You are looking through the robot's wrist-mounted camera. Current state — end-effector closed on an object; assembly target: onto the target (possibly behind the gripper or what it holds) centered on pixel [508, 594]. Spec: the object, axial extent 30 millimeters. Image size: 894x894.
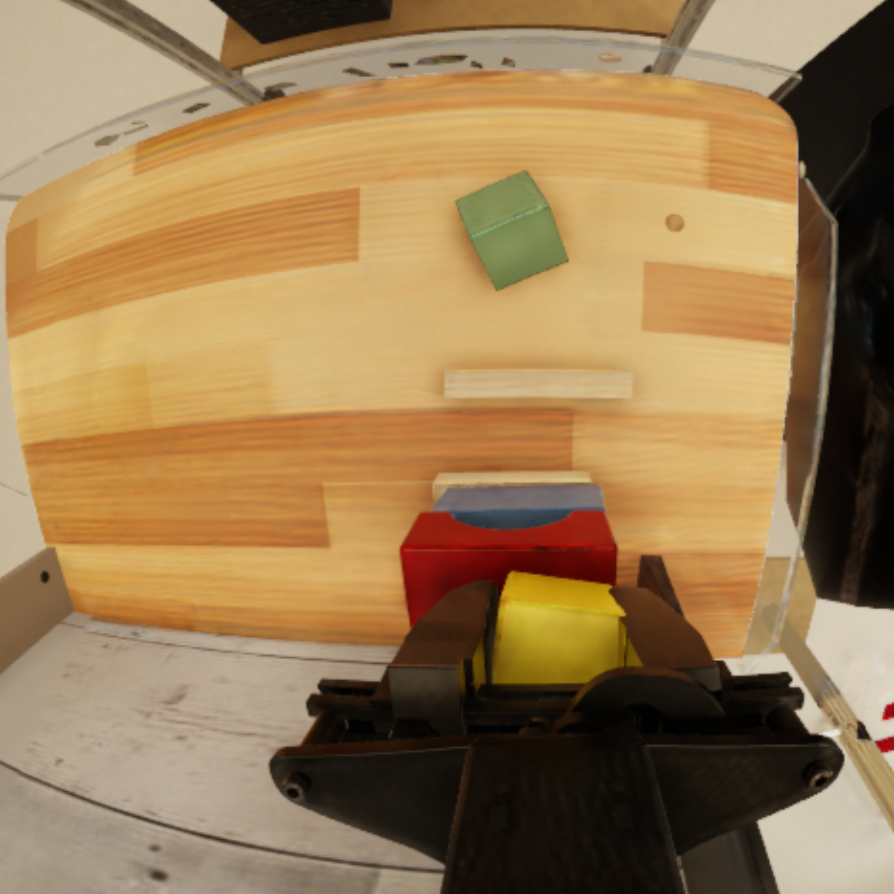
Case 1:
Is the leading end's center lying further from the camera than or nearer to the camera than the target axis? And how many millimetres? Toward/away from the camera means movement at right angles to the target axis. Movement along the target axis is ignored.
Further, 6.6 mm

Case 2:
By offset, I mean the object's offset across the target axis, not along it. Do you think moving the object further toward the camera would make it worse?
No

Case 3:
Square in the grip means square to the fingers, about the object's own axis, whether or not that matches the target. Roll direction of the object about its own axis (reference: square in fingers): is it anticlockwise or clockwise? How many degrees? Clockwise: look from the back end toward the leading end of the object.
Clockwise, 9.1°

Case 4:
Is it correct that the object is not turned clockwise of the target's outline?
No

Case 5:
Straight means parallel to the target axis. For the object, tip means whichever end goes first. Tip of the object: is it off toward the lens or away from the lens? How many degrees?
Away from the lens, 14.9°

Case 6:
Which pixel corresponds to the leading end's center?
(553, 628)

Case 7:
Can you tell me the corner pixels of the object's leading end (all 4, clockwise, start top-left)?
(508, 569), (613, 584), (595, 683), (495, 669)

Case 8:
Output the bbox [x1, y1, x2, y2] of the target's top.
[397, 544, 618, 638]

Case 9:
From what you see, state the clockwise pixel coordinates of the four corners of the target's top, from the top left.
(397, 546), (618, 544), (613, 637), (410, 638)

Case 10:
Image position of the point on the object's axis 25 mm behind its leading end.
(555, 659)

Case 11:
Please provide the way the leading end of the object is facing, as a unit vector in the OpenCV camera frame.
[-0.02, -0.13, 0.99]

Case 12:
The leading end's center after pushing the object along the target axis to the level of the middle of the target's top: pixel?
(552, 615)
